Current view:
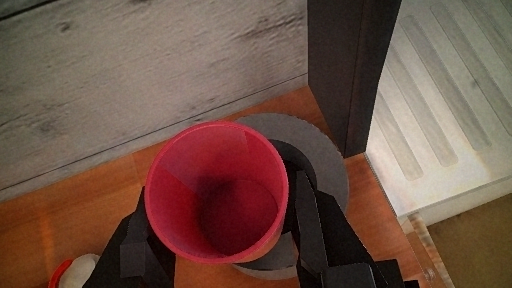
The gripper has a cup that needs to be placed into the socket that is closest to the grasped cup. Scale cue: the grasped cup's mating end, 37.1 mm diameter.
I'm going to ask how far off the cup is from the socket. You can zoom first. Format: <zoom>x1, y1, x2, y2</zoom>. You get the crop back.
<zoom>100, 58, 330, 288</zoom>
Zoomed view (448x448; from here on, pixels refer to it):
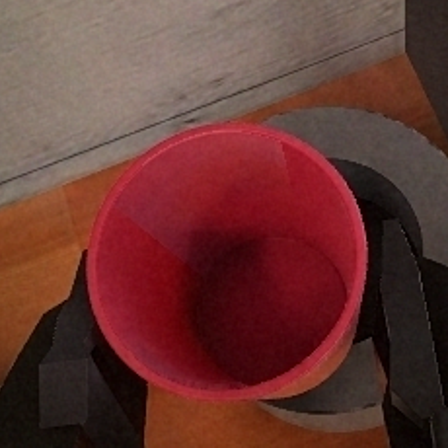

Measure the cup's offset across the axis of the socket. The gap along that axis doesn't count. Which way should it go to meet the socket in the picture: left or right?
Right

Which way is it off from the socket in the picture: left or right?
Left

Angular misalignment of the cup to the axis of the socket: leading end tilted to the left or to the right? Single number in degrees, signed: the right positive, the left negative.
-0.2

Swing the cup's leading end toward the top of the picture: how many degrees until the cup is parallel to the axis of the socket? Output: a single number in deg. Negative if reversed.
-3.2

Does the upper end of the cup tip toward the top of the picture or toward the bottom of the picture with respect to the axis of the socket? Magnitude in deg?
3.2 deg down

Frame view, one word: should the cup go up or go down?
up
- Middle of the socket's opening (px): [323, 250]
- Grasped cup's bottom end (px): [273, 311]
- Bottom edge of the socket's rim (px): [324, 349]
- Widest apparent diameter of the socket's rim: 197 px
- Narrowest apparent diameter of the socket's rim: 189 px
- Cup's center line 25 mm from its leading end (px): [255, 290]
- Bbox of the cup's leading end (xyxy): [191, 229, 358, 398]
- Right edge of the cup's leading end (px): [358, 310]
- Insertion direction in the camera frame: [0.10, 0.35, 0.93]
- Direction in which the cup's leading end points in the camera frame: [0.10, 0.30, 0.95]
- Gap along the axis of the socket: 4.6 mm
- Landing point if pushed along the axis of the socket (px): [277, 316]
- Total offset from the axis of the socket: 16.9 mm
